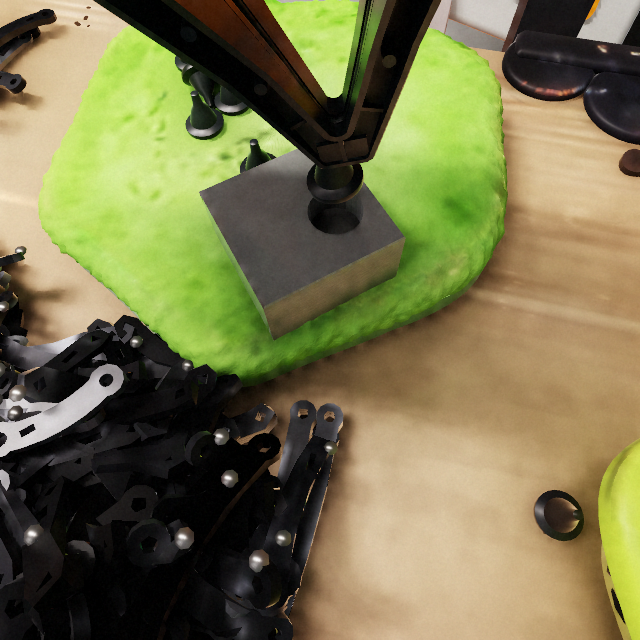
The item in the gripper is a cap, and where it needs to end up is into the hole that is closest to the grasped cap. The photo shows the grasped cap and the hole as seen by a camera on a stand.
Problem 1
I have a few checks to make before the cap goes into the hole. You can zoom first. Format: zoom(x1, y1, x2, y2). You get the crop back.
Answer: zoom(270, 140, 390, 260)
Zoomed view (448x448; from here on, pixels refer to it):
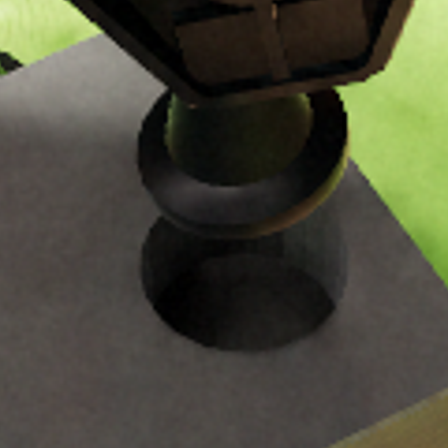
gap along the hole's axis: 14.5 mm
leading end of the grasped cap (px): (246, 161)
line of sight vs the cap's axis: 41 deg
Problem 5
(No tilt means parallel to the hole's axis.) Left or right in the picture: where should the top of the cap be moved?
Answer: Right
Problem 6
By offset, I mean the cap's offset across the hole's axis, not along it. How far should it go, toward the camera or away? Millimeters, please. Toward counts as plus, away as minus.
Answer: -1.5 mm
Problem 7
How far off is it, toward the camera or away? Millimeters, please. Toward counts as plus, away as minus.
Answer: +1.5 mm
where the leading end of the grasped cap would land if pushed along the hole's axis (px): (245, 279)
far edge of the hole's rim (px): (245, 178)
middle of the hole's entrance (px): (244, 263)
